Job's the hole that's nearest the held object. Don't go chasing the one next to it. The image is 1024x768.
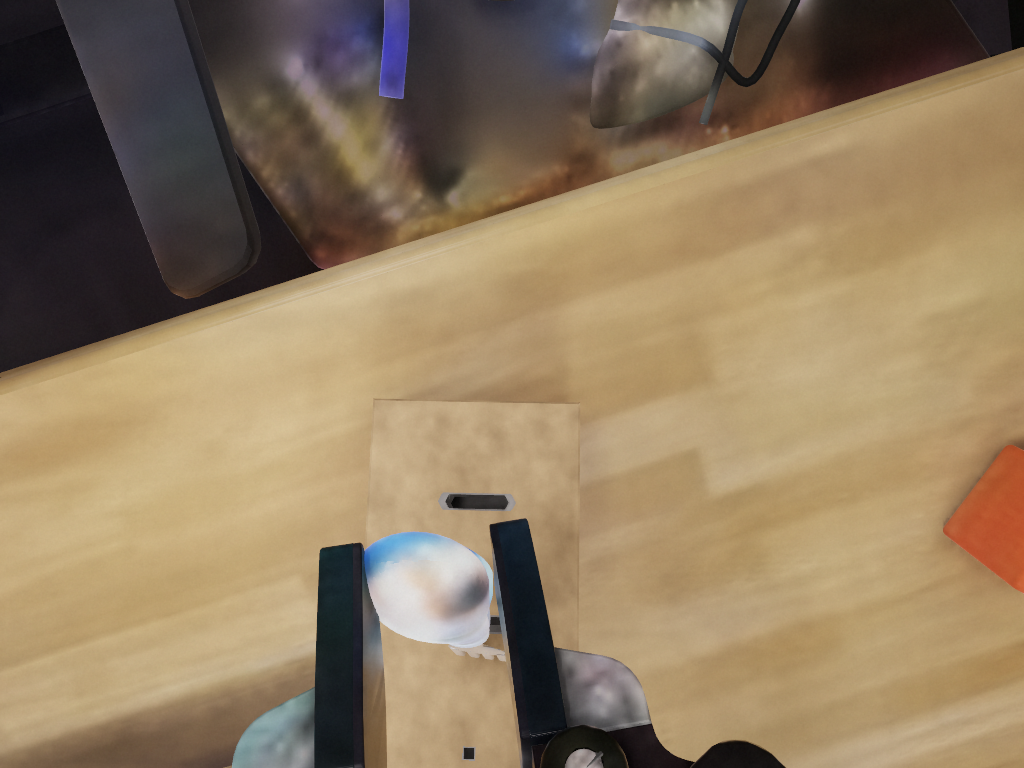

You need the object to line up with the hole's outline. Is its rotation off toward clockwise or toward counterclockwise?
It's off toward clockwise.

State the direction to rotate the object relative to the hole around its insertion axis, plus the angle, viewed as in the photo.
counterclockwise, 5°

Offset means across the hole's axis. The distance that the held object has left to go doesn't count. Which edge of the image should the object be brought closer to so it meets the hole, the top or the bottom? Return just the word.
top

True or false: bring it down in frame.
False

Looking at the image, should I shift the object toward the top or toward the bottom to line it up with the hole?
Shift it toward the top of the image.

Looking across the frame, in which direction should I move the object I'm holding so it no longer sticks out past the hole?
To the left.

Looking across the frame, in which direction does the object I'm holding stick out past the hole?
To the right.

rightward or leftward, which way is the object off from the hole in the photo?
rightward

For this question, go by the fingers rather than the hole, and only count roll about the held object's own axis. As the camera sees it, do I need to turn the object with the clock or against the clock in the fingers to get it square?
against

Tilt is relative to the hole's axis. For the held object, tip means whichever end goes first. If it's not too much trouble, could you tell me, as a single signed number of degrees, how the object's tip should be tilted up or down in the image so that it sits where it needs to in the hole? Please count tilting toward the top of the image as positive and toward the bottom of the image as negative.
+14°
